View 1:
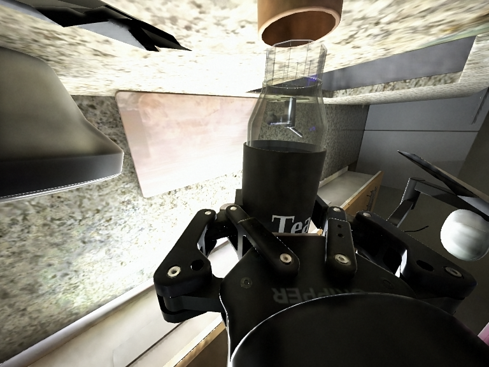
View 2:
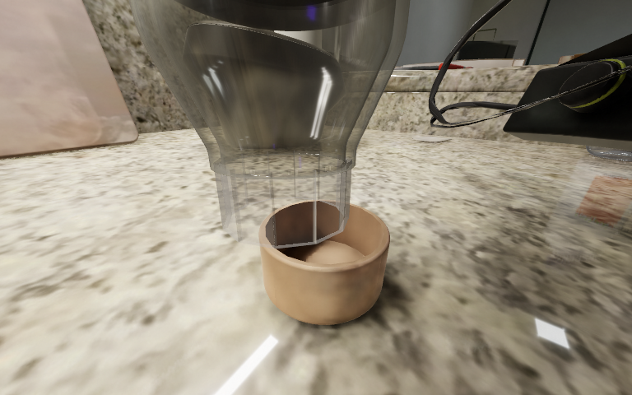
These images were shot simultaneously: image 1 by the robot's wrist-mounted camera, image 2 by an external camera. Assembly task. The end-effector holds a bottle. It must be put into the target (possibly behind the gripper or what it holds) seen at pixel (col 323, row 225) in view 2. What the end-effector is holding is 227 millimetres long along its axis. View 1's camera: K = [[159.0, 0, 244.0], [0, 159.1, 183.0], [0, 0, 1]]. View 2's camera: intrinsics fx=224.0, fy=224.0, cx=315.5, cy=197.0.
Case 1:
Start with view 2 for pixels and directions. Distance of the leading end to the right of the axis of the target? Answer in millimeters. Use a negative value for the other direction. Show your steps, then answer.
Leading end at x=287, y=216, target at x=323, y=225
Gap along the axis ≈ 6.1 mm
Pushed straight in, it lands at x=288, y=231
Its miss has a component of 35.3 px left
Scale that way ≈ 2.81 px/mm
Offset = 35.3 / 2.81 = 12.6 mm
Answer: -12.6
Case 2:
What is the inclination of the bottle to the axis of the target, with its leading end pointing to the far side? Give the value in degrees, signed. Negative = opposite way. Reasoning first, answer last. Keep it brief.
If it were straight, the bottle would be seen about 61° from end-on
It's seen about 67° from end-on
Its rear end leans 67 - 61 = 6° to the far side, so its leading end points to the near side
Answer: -6
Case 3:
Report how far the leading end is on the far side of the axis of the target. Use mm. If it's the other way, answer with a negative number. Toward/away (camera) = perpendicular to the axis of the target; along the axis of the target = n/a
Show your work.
View 2: leading end at x=287, y=216, target at x=323, y=225
View 1: leading end at x=295, y=52, target at x=296, y=32
Let g be the gap along the axis, d the offset away from view 2's camera, and s the offset to the right in view 2
s ≈ -12.5 mm
In view 2 it looks 2.6 mm out along the axis: 0.86 g + 0.51 d + 0.05 s = 2.6
In view 1 it looks 0.0 mm across the axis (right is positive): -0.95 d + 0.3 s = 0.0
Solving: g = 6.1 mm, d = -3.9 mm
Answer: -3.9
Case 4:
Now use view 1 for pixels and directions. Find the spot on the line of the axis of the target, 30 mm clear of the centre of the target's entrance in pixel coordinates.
x=293, y=89
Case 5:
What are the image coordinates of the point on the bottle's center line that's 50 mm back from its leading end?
x=285, y=128
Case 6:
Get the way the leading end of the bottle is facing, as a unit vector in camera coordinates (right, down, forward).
[0.04, -0.93, -0.38]
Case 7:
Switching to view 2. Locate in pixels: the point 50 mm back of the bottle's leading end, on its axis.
x=280, y=41
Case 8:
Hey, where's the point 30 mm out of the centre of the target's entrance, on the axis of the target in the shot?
x=326, y=141
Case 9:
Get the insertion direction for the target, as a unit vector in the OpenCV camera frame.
[-0.01, 0.91, 0.41]
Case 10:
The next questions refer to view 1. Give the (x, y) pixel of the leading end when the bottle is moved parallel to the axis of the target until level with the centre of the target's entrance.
x=295, y=41
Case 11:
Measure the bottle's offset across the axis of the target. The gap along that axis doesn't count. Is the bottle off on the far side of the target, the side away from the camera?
Yes
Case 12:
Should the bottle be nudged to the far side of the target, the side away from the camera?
No
